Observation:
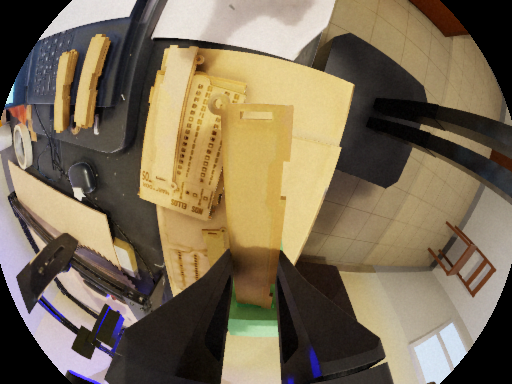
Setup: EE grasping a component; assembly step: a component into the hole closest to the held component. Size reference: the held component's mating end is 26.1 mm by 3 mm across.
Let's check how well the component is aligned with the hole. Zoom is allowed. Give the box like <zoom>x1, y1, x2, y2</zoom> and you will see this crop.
<zoom>190, 200, 320, 330</zoom>
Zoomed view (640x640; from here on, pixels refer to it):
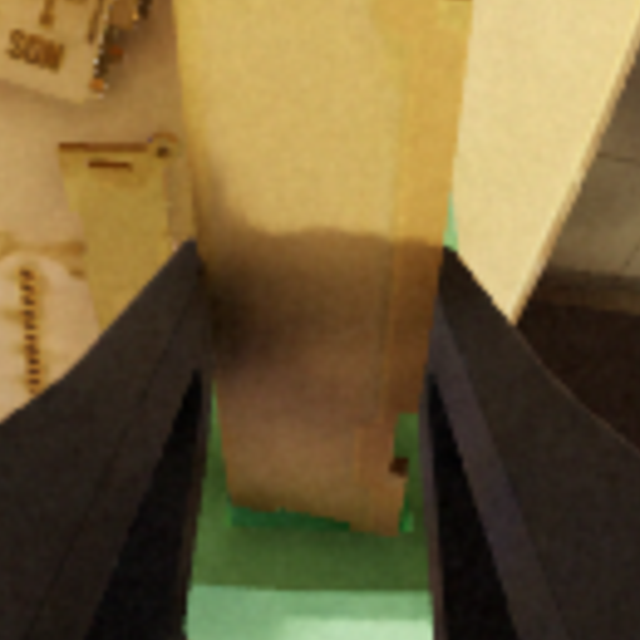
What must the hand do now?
Twist the component 11 degrees anticlockwise, as seen from its tail end. Then guide it straight in.
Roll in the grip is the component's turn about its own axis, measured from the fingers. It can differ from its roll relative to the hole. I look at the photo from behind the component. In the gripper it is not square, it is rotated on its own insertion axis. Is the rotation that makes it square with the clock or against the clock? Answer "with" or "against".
against
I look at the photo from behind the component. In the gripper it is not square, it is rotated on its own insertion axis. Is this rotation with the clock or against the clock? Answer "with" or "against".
with
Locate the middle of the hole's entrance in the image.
[317, 514]
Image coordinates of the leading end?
[313, 514]
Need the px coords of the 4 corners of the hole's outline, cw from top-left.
[225, 493], [411, 499], [412, 531], [221, 524]
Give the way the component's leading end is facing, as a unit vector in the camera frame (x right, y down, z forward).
[-0.01, 0.88, 0.47]
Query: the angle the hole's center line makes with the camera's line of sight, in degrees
28 degrees
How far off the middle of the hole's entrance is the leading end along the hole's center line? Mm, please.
0.7 mm
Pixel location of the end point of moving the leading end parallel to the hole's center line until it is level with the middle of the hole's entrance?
[313, 516]
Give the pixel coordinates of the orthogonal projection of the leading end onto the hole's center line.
[317, 512]
